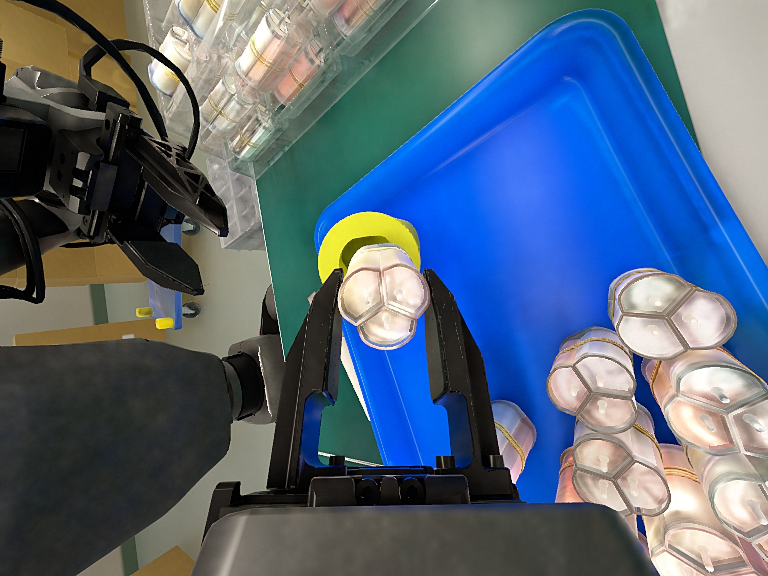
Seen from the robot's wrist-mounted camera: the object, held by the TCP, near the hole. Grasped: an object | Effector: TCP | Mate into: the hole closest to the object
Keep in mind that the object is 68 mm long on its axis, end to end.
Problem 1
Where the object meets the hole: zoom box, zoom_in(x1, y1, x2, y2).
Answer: zoom_in(300, 220, 430, 350)
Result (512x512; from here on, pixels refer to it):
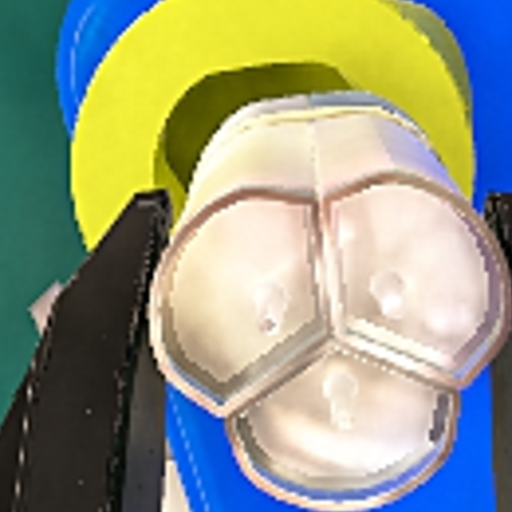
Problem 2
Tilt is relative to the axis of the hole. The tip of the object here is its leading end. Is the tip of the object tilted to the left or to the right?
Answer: The tip is tilted to the right.
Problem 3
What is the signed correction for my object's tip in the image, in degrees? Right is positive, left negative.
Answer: -4°
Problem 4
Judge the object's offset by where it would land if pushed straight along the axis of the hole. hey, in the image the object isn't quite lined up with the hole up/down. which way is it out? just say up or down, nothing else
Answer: down
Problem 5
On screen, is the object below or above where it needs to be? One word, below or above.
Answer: below
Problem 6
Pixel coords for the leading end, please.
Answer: [320, 213]
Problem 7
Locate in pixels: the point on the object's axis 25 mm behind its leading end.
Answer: [324, 249]
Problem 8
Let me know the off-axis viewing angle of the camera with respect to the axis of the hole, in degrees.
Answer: 10
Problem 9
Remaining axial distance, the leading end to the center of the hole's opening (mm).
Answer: Can't tell exactly when looking along the axis: about 6 to 26 mm. A look from the side would help.
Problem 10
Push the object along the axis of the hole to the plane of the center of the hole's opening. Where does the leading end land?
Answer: [310, 192]
